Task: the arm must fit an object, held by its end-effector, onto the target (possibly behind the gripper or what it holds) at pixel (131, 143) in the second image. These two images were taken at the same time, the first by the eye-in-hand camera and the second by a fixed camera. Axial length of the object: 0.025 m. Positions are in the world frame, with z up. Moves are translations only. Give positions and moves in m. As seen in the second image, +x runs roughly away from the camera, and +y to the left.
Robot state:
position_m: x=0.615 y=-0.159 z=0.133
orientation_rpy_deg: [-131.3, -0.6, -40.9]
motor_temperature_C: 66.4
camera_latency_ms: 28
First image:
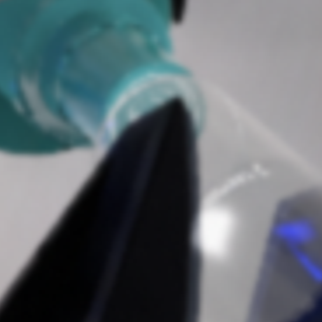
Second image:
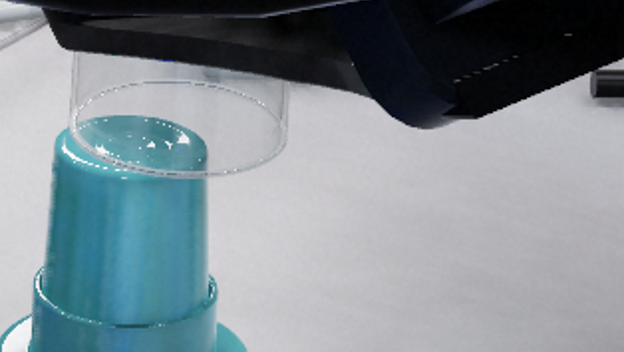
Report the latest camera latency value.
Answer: 28 ms
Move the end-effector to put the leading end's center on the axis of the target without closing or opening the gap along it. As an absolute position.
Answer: x=0.615 y=-0.155 z=0.133
